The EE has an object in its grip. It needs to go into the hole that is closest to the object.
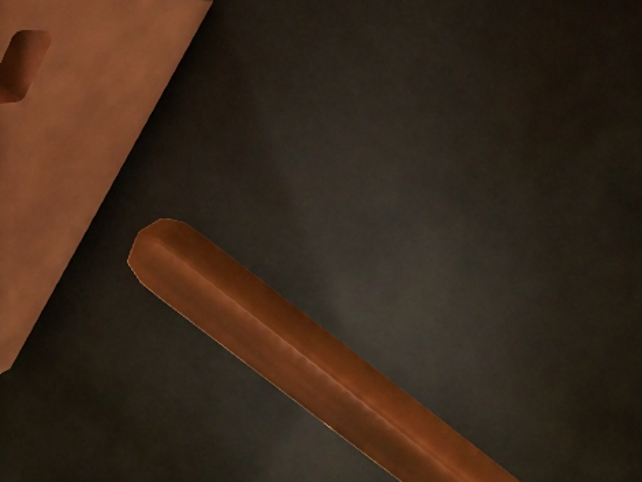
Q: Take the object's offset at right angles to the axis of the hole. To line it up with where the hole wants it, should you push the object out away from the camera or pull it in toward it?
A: Pull in

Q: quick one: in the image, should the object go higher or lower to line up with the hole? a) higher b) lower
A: a

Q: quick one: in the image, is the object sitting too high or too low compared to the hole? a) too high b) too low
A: b

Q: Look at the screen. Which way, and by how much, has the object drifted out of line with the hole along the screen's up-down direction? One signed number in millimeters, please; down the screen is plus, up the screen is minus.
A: +8.1 mm
